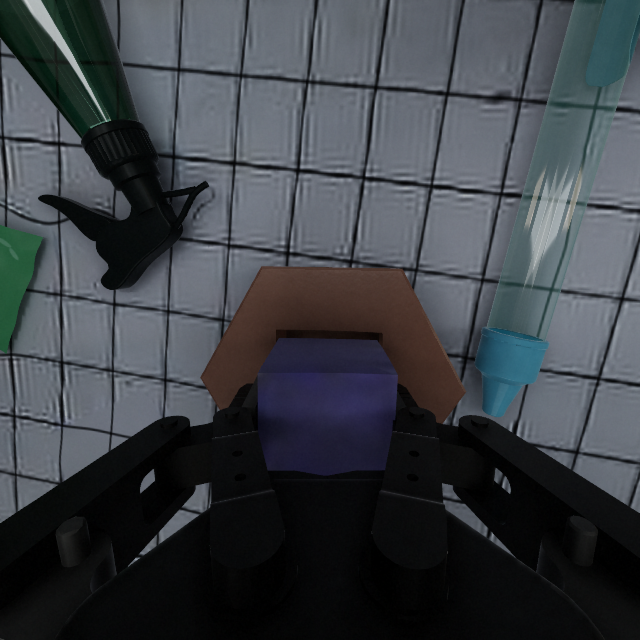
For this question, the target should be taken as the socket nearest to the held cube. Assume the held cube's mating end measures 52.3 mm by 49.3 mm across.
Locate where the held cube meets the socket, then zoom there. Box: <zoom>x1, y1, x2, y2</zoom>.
<zoom>210, 260, 430, 480</zoom>
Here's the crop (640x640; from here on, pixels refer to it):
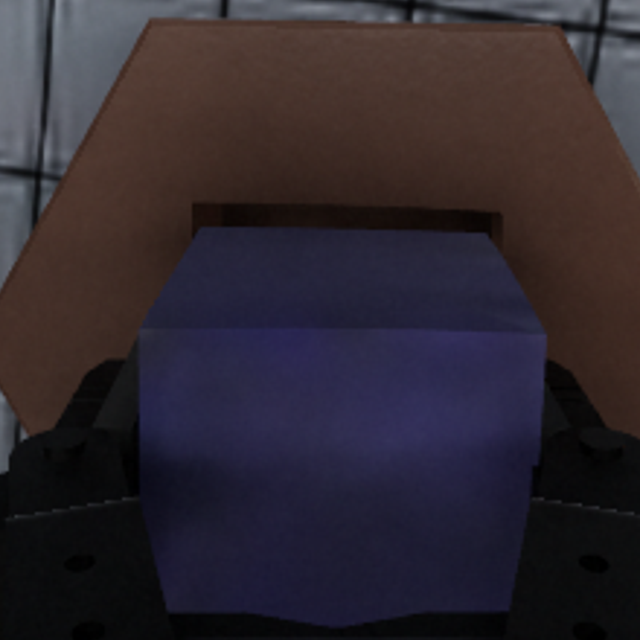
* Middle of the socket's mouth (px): (342, 363)
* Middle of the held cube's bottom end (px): (339, 370)
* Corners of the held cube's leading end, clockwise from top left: (200, 225), (487, 231), (471, 507), (200, 501)
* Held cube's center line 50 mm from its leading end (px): (349, 528)
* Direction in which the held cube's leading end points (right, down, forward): [0.00, -0.19, 0.98]
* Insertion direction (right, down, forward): [0.11, -0.16, 0.98]
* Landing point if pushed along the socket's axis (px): (341, 362)
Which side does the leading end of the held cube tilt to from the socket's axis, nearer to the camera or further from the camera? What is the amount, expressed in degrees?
0°
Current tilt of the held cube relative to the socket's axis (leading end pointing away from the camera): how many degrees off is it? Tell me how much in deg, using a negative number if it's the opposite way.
0
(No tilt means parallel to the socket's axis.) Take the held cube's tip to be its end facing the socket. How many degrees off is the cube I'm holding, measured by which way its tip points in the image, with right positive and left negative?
-7°
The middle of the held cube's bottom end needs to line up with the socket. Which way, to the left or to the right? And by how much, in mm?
Right, 0.1 mm
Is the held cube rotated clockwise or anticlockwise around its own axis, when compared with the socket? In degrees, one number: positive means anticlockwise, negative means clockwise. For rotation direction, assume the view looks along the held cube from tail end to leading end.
0
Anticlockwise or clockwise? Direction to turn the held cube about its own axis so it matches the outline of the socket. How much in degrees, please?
0°
